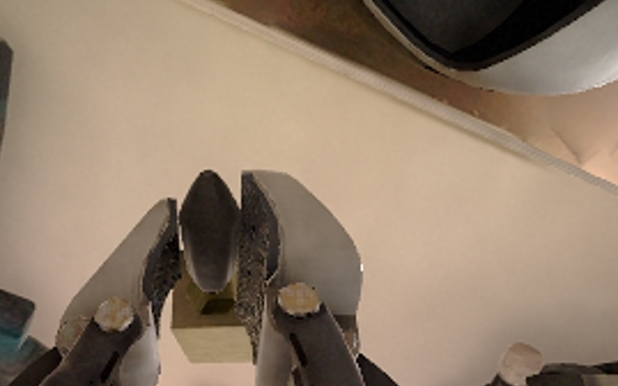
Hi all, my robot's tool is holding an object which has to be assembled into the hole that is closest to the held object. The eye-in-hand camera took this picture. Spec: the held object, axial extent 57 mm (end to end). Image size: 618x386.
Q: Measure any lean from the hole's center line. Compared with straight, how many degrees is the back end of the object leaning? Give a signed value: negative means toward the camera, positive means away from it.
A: +8°
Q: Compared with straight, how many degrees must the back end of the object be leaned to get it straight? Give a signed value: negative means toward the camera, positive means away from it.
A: -8°
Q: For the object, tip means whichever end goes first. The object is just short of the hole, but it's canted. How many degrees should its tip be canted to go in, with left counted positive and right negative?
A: -8°
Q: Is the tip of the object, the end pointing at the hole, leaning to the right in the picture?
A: No
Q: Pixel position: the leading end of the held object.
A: x=212, y=288
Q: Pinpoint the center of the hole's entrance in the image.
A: x=213, y=290
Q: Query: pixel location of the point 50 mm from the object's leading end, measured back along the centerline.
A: x=208, y=191
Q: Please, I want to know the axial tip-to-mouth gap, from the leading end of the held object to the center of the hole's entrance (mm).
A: 3 mm
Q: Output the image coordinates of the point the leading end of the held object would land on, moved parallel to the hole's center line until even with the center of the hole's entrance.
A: x=213, y=291
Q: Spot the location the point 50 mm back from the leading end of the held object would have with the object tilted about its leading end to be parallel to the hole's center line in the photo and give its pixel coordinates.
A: x=191, y=213
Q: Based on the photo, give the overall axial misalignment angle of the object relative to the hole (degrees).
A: 11 degrees
